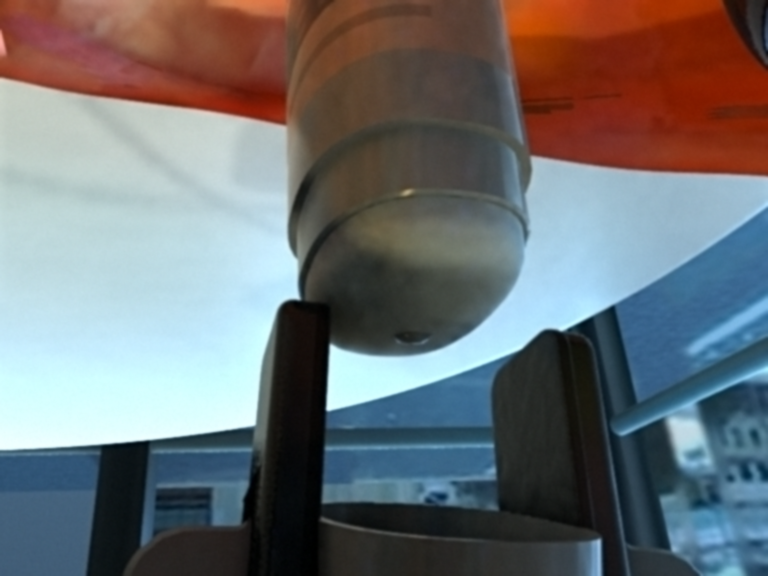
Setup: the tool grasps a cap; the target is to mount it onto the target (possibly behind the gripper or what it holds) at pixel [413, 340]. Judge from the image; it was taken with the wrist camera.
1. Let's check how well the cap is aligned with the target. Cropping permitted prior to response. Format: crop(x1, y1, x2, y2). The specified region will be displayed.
crop(240, 106, 710, 576)
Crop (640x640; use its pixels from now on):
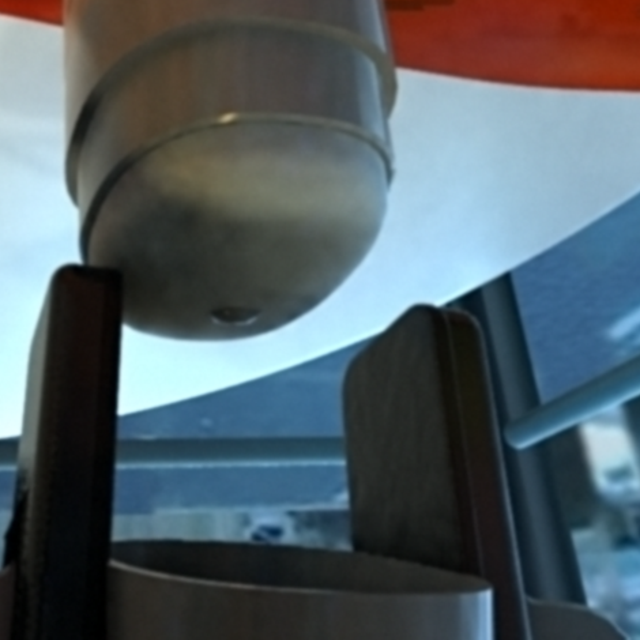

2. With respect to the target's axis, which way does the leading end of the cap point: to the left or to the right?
right

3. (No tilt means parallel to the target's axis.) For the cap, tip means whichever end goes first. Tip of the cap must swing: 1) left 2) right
1

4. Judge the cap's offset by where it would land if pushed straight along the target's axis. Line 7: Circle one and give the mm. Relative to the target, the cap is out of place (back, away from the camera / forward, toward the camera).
Back, away from the camera, 2 mm

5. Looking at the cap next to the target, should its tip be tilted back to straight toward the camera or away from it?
Its tip should be tilted back away from the camera.

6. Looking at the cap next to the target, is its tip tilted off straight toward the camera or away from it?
Its tip is tilted off toward the camera.
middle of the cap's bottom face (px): [266, 560]
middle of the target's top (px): [236, 319]
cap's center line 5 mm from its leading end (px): [264, 620]
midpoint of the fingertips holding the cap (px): [247, 317]
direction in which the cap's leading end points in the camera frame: [0.05, -0.97, 0.24]
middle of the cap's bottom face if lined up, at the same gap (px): [259, 558]
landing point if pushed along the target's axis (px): [244, 325]
